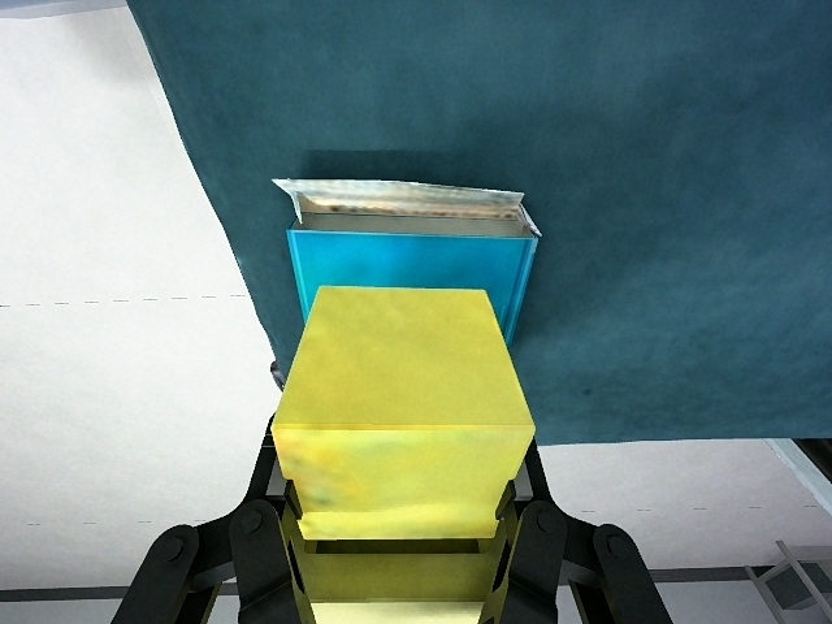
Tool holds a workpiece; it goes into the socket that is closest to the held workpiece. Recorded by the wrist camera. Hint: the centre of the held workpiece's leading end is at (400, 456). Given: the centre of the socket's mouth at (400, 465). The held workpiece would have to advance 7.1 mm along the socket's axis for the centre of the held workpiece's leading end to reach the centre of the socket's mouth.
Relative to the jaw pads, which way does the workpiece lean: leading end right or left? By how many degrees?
0°
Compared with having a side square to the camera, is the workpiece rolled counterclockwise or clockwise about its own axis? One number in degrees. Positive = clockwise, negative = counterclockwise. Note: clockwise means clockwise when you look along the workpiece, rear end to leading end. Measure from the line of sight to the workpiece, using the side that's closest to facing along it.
-2
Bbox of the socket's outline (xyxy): [302, 401, 492, 553]
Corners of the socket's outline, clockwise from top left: (333, 401), (468, 403), (492, 553), (302, 553)
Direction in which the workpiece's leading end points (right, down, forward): [-0.05, 0.81, 0.59]
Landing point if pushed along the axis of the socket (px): (400, 464)
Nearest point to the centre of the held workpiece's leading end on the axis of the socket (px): (400, 457)
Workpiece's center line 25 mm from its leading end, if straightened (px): (401, 423)
